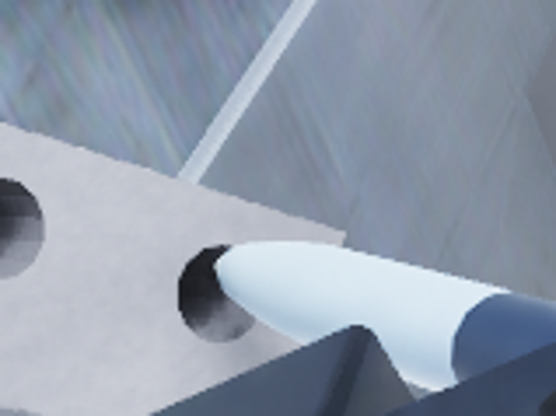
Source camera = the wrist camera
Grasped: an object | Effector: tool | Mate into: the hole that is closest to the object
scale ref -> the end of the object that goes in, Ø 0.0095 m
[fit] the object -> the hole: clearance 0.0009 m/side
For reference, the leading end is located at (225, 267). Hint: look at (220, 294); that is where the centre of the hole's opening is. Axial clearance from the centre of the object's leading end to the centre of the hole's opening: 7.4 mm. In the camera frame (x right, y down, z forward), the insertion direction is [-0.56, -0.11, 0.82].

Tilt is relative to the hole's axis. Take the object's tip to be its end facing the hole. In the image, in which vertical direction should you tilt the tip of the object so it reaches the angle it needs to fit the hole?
Down
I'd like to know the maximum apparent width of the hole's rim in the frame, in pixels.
99
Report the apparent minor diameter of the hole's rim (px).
86
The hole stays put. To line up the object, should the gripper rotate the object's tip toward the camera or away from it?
Rotate the tip 8° toward the camera.
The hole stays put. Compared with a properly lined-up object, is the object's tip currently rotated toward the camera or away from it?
The tip is rotated 8° away from the camera.
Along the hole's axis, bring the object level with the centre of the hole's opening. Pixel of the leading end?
(195, 263)
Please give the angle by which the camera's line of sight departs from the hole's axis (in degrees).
28
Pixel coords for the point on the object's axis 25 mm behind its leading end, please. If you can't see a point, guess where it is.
(306, 290)
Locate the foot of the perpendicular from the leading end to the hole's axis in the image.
(251, 298)
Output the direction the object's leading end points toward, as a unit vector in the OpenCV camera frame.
[-0.43, -0.17, 0.89]
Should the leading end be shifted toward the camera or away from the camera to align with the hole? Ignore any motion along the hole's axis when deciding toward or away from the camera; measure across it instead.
Away
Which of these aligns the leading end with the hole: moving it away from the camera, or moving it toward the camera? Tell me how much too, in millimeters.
4 mm away
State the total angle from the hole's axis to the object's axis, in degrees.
9
